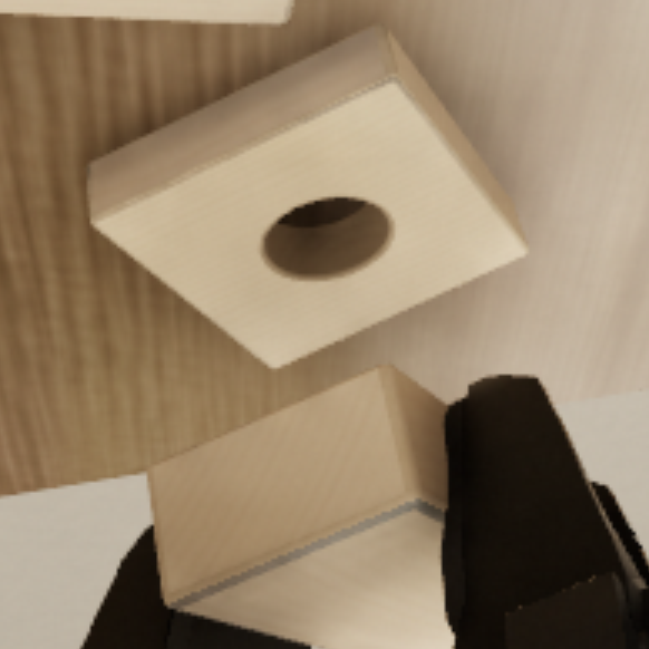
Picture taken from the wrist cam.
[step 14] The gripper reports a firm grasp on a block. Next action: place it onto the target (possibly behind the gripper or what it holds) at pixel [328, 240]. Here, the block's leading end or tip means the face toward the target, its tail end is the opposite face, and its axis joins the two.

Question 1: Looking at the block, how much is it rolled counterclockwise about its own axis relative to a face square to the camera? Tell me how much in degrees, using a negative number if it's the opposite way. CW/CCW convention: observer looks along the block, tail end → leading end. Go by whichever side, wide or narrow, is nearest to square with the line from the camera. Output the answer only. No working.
20.7
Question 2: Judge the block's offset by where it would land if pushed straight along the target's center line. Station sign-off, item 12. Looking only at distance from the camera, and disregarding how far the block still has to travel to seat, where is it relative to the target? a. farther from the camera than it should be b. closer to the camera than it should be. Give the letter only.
a
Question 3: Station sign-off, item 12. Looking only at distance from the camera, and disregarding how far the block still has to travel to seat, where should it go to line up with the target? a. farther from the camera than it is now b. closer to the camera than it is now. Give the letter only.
b
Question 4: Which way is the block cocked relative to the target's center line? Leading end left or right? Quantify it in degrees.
Left, 1.5°
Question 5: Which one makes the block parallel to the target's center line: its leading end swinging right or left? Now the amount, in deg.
Right, 1.5°
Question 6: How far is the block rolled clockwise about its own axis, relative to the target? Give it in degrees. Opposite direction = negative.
-1.1
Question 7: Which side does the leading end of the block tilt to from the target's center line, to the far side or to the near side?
Near side
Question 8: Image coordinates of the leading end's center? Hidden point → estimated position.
x=387, y=477
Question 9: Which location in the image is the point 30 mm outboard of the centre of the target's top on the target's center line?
x=369, y=431
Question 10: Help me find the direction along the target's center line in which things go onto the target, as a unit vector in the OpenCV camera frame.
[-0.28, -0.74, 0.62]
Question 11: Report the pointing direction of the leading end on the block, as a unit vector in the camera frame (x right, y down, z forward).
[-0.30, -0.79, 0.54]
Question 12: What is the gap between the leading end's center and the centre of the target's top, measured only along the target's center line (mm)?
34.0 mm
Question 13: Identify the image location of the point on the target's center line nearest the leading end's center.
x=376, y=460
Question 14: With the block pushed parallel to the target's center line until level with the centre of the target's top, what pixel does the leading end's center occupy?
x=339, y=260
